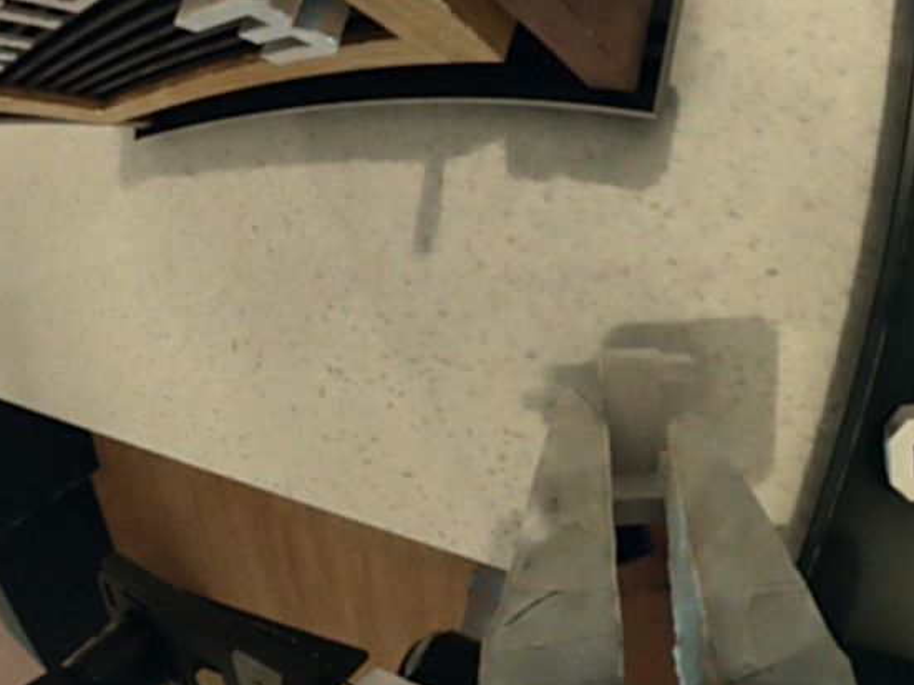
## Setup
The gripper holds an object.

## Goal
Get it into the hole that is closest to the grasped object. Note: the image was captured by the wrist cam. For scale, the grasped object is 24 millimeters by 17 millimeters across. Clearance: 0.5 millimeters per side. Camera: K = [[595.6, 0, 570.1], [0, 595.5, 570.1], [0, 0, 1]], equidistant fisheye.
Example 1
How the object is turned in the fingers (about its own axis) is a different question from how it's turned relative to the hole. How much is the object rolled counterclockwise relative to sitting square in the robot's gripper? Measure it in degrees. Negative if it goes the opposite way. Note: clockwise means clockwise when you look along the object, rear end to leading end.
1

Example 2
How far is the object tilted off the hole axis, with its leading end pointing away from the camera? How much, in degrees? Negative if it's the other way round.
7

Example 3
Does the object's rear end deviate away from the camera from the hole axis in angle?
no

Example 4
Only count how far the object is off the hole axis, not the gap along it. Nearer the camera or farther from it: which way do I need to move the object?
Nearer the camera.

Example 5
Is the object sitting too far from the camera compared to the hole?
Yes

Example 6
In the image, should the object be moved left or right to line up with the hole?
Left

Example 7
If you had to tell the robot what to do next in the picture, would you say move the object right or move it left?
I'd say move it left.

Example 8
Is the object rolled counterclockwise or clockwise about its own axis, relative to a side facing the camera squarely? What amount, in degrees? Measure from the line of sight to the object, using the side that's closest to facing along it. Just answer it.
counterclockwise, 7 deg
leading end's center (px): [644, 493]
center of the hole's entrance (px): [602, 537]
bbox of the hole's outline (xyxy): [559, 508, 649, 574]
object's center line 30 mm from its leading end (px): [645, 352]
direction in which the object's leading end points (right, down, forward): [0.05, 0.80, 0.60]
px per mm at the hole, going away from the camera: 2.2
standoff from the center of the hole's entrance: 7 mm
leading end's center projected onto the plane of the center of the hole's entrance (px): [650, 523]
